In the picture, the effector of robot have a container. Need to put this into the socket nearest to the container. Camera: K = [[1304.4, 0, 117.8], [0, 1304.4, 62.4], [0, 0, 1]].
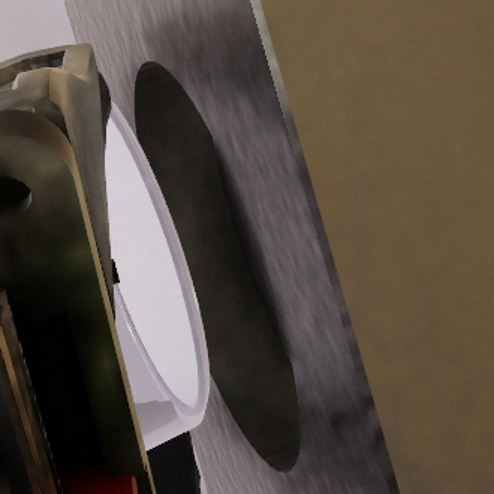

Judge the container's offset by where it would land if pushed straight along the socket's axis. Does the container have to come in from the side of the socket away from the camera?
Yes
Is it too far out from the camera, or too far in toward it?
Too far out from the camera, 21 mm.
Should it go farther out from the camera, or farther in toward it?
Farther in toward the camera, 21 mm.
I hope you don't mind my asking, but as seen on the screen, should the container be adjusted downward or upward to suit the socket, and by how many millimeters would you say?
Downward, 5 mm
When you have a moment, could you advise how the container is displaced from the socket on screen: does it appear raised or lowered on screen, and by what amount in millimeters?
Raised, 5 mm
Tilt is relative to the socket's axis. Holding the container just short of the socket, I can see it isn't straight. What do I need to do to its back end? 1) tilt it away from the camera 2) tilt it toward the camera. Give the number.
1
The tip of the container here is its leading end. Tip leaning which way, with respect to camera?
Away from the camera.
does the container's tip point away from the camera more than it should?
yes
